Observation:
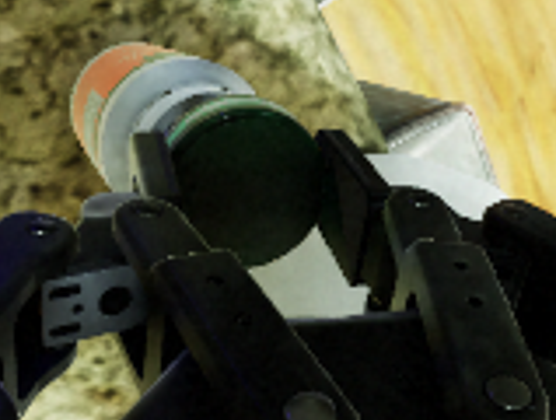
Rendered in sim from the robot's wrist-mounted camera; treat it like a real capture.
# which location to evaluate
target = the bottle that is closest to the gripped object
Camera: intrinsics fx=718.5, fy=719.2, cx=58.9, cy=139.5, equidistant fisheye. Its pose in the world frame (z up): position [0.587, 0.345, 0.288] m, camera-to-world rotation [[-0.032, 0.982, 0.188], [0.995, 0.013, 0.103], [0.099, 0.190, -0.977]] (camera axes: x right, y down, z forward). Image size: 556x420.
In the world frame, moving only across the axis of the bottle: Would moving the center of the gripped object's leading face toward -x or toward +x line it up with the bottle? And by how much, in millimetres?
0.7 mm +x

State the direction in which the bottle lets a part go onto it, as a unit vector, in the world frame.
[0.00, 0.00, -1.00]

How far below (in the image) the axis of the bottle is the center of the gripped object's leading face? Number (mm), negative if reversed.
-0.7

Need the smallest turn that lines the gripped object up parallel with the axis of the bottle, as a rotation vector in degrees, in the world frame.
[-7, -7, 0]
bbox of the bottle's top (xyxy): [141, 92, 277, 231]
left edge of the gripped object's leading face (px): (153, 171)
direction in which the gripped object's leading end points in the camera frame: [0.04, -0.31, 0.95]
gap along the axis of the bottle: 13.6 mm
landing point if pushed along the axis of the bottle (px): (217, 161)
